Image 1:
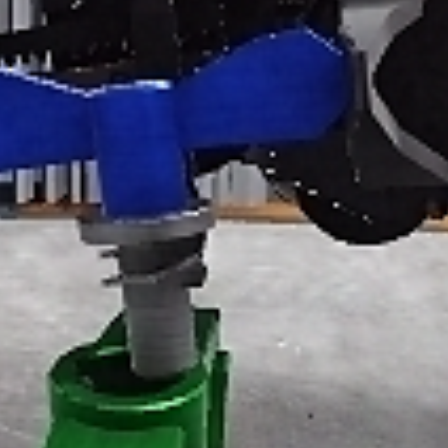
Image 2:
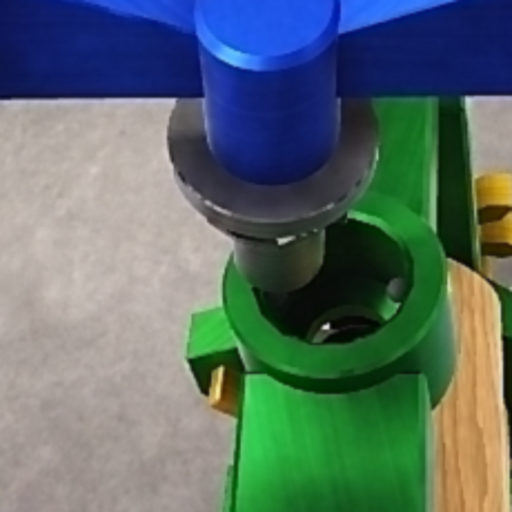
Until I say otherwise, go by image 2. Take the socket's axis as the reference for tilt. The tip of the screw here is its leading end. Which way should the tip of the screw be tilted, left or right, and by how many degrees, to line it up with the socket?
Right, 7 degrees

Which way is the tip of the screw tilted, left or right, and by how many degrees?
Left, 7 degrees

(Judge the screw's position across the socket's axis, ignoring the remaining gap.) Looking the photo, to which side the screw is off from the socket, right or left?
Left

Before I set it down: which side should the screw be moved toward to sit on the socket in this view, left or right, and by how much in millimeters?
Right, 6 millimeters

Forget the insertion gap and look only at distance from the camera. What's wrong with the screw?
Too far from the camera.

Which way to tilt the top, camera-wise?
Away from the camera.

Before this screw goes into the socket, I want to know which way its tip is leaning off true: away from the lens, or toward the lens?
Away from the lens

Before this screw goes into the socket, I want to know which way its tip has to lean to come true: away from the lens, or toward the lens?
Toward the lens
